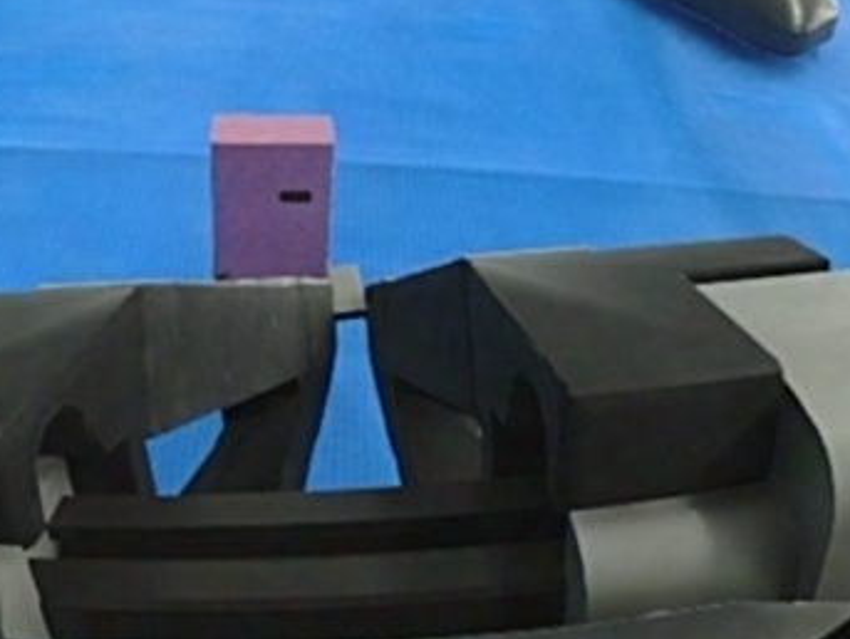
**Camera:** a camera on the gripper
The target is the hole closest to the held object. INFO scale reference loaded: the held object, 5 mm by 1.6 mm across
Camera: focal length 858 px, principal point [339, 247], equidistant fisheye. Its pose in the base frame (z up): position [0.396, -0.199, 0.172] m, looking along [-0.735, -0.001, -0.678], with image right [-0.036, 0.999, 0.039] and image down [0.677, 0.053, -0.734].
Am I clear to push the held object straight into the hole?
Not yet. Turn the held object 8° clockwise, as seen from its tail end. Move the held object 6 mm left and 2 mm to the near side. Then slide it straight in.

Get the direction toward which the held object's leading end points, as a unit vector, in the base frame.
[-0.96, -0.12, -0.25]

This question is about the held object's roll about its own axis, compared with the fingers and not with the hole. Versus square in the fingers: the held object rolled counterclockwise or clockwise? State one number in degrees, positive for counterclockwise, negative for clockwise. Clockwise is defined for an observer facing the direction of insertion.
0

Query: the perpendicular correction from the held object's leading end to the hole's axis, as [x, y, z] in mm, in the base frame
[0.4, -6.2, 1.4]

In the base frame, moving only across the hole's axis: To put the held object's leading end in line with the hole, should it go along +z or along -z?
+z

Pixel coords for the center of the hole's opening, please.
[295, 196]

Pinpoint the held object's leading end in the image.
[341, 270]

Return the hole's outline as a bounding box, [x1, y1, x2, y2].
[280, 191, 311, 202]

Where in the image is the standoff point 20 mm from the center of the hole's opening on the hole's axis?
[300, 252]

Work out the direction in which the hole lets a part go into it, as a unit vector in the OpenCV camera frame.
[-0.09, -0.50, 0.86]

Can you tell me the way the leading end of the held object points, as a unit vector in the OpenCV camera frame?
[-0.09, -0.47, 0.87]

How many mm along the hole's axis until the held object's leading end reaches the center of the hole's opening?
24 mm

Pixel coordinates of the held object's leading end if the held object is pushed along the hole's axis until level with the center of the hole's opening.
[329, 202]
